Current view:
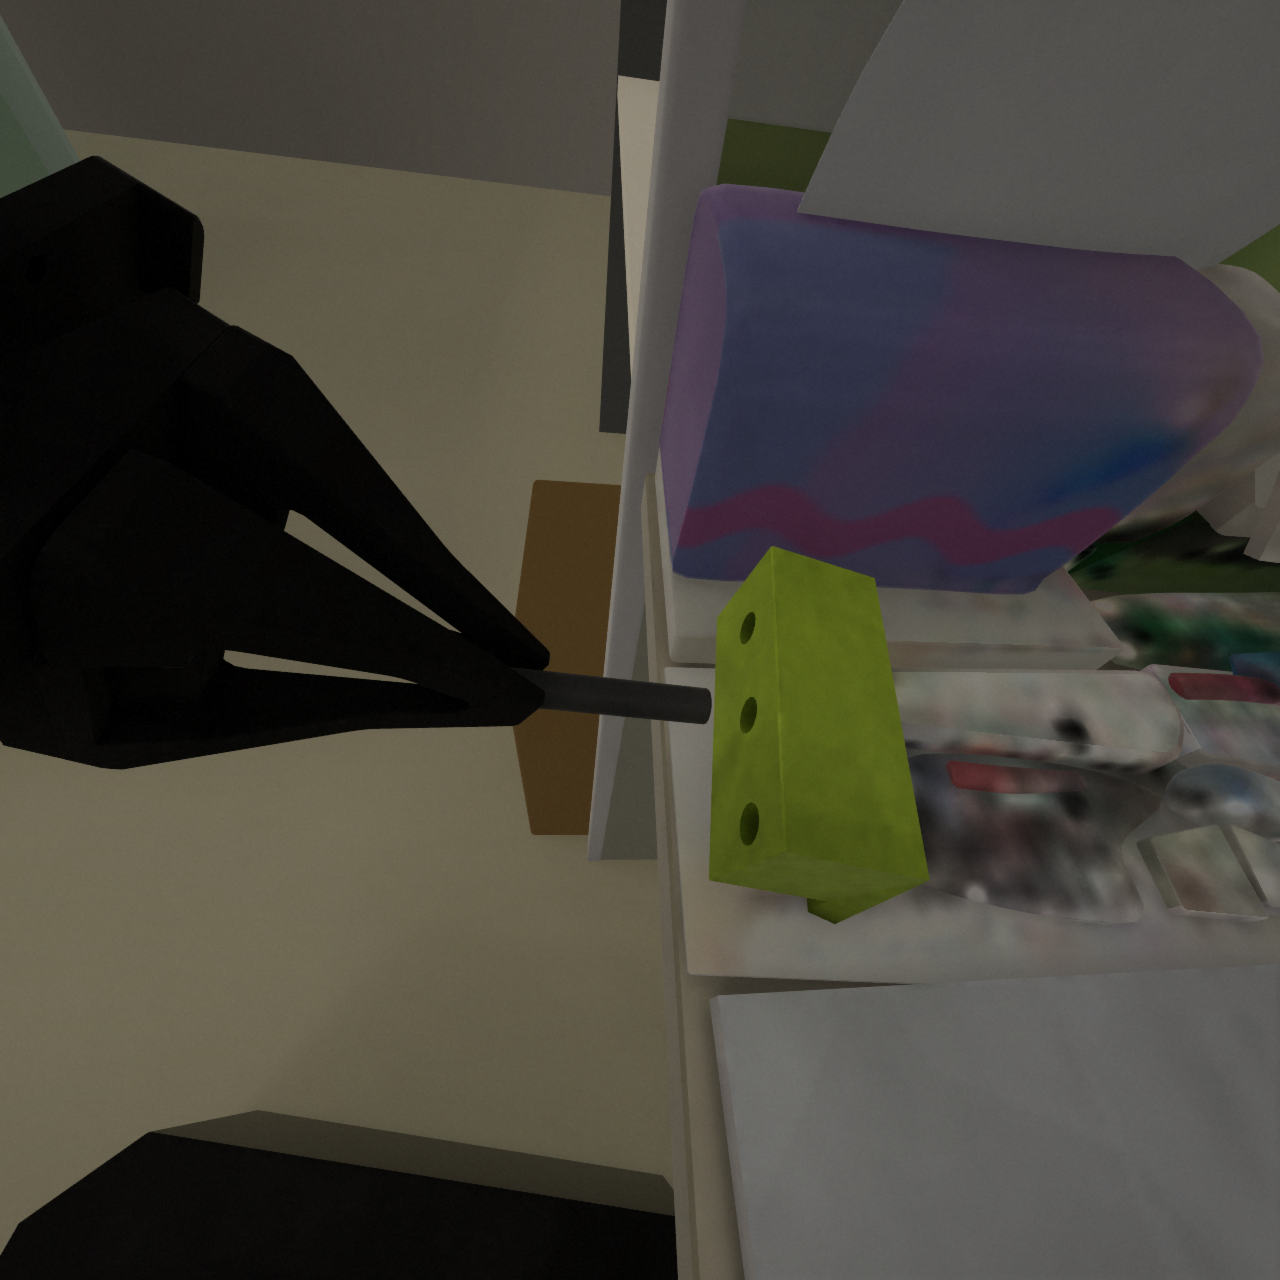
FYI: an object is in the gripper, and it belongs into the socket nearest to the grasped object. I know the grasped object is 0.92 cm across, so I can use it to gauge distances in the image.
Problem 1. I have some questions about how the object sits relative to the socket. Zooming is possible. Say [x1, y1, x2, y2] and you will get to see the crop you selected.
[530, 520, 820, 810]
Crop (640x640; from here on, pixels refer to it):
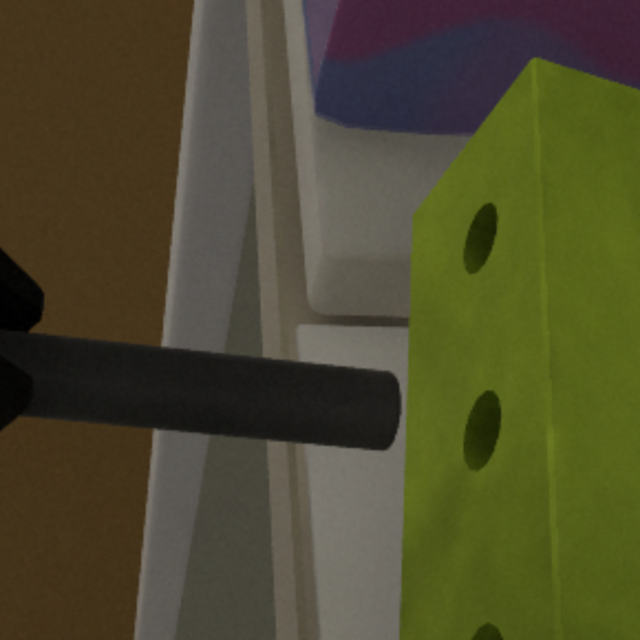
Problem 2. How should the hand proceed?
Tilt the object's tail end 7.7° toward the top of the picture and 2.6° nearer to the camera, pivoting on its leading end. Shift the object 4 mm further from the camera. Then guide it straight in.
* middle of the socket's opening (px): (481, 430)
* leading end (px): (391, 411)
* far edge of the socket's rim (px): (465, 426)
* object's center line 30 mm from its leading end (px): (127, 384)
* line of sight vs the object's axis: 73.1°
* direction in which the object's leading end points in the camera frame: [0.98, 0.12, 0.16]
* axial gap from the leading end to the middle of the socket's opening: 13 mm
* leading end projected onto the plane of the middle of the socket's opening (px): (496, 437)
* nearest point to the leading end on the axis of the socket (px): (379, 405)
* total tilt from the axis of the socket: 8.1°
